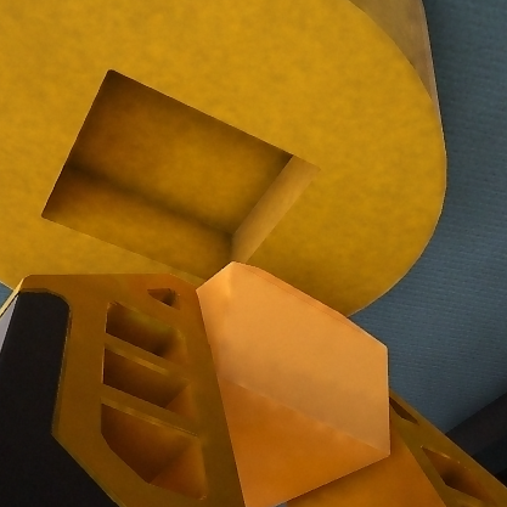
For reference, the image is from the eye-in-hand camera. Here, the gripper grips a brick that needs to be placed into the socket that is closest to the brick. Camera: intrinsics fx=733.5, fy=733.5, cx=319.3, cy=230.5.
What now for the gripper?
Turn the brick 10.4° counterclockwise, as seen from its rear end. Shift the brick 17 mm left and 13 mm to the near side. Then slide it straight in.

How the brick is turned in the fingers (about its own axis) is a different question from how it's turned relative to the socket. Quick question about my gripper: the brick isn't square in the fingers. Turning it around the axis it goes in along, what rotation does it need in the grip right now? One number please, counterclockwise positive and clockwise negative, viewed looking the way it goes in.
2.7°

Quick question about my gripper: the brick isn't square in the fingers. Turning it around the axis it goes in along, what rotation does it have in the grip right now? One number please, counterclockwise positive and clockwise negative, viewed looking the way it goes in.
-2.7°

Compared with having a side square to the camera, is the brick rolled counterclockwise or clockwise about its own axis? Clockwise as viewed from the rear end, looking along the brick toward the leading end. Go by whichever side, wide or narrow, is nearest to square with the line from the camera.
Clockwise

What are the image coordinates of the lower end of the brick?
(255, 324)

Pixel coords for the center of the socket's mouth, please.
(175, 193)

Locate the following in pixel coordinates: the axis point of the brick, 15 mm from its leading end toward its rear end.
(246, 401)

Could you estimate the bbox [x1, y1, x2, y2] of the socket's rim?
[40, 68, 322, 287]

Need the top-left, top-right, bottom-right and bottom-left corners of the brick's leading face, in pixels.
(146, 324), (239, 250), (367, 323), (268, 382)

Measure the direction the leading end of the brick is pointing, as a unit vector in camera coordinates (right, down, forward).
[0.04, -0.74, 0.68]

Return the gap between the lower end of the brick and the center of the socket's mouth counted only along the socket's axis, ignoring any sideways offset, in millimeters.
16

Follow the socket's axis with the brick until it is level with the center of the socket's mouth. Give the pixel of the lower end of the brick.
(263, 255)

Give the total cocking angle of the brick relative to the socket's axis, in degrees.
1.5
